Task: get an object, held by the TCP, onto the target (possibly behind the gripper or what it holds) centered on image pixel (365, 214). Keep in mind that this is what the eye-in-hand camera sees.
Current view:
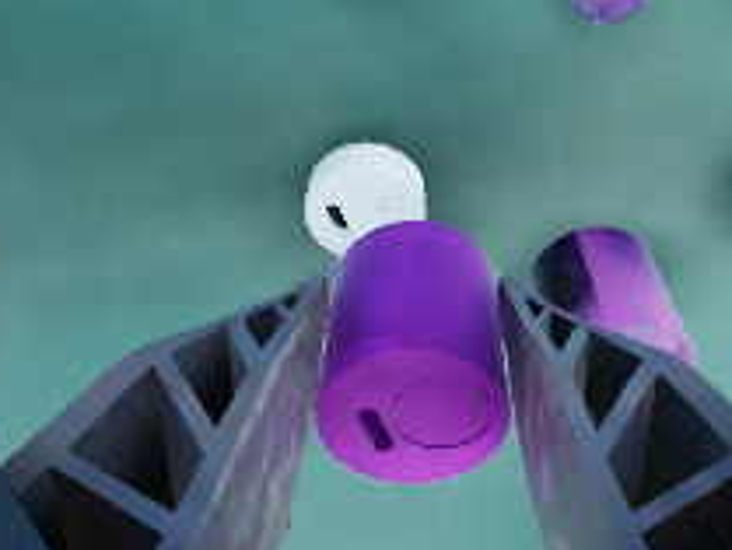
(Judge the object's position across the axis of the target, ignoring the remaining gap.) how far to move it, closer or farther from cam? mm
closer, 2.0 mm
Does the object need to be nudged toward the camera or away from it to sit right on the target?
Toward it
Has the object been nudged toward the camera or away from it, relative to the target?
Away from it
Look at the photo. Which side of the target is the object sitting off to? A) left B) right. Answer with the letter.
B
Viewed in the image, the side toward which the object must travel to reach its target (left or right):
Left
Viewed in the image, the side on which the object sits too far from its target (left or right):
Right
